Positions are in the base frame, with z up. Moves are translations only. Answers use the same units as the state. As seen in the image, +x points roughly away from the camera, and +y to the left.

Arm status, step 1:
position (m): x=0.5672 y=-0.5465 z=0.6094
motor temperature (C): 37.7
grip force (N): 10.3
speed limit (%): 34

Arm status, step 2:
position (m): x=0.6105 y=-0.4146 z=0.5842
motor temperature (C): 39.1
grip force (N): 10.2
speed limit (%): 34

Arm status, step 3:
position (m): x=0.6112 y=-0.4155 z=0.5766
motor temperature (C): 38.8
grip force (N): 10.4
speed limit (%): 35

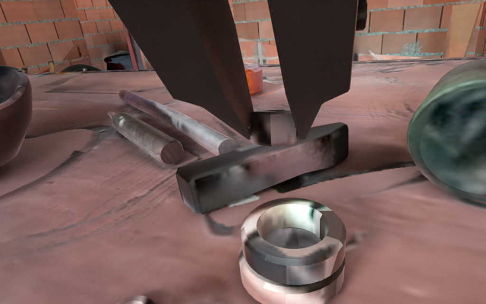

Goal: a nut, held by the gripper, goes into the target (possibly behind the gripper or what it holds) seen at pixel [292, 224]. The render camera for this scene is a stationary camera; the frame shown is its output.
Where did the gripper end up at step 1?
x=0.5672 y=-0.5465 z=0.6094
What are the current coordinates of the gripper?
x=0.6112 y=-0.4155 z=0.5766
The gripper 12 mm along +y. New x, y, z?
x=0.6112 y=-0.4035 z=0.5766
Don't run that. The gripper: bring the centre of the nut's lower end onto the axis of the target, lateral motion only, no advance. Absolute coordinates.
x=0.6138 y=-0.4203 z=0.5766
